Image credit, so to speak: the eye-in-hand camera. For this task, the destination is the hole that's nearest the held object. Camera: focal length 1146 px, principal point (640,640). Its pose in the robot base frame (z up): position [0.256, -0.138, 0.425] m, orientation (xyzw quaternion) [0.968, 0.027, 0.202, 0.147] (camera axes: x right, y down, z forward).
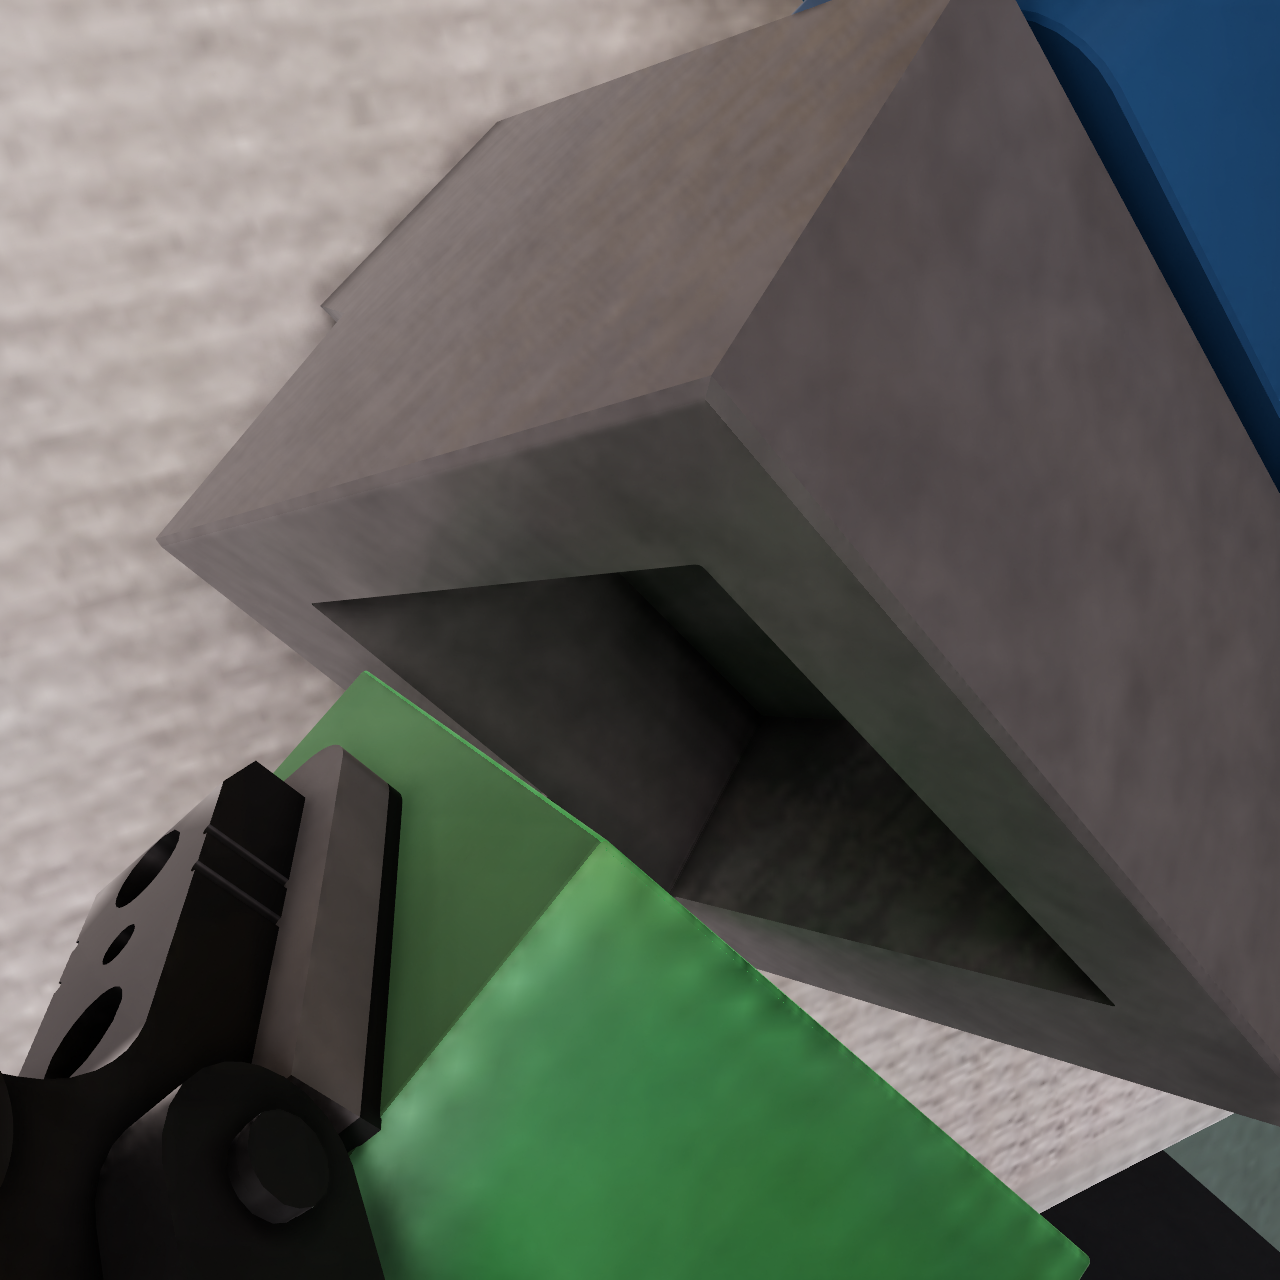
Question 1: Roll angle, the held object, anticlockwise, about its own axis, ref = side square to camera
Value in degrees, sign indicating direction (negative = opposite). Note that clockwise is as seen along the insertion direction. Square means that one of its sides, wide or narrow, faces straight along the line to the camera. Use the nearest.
-36
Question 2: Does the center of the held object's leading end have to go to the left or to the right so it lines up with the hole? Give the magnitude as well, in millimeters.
left, 6 mm
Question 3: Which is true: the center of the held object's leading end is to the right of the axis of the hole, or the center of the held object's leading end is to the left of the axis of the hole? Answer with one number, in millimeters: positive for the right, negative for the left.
+6
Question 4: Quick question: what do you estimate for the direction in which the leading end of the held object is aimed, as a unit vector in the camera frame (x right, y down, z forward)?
[0.63, -0.76, 0.19]
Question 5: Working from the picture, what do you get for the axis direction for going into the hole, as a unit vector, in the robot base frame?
[0.59, 0.70, -0.39]
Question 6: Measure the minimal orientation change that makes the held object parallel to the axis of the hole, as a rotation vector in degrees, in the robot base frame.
[-11, 10, 1]
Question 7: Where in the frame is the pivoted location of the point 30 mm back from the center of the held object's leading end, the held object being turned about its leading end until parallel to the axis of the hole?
(521,1231)
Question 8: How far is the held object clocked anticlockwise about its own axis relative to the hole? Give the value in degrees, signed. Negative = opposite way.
+3
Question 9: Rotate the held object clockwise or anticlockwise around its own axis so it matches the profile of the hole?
clockwise
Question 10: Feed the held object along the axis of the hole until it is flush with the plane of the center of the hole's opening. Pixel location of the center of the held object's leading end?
(733,820)
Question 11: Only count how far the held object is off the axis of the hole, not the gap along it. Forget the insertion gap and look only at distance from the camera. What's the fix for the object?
Move it toward the camera.
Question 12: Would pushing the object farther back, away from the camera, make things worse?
Yes
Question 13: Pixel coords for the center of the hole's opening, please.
(678,787)
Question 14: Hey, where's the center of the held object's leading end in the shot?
(679,924)
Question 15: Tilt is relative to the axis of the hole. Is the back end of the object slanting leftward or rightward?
It slants leftward.
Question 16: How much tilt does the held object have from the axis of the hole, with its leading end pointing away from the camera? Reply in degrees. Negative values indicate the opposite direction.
-10
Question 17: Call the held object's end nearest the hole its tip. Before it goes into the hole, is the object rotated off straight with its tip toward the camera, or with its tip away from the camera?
It's rotated with its tip toward the camera.
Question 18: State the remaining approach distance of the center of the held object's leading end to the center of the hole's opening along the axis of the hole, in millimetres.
12 mm
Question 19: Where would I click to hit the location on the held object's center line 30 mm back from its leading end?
(477,1187)
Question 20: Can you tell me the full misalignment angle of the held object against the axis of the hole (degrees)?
14°
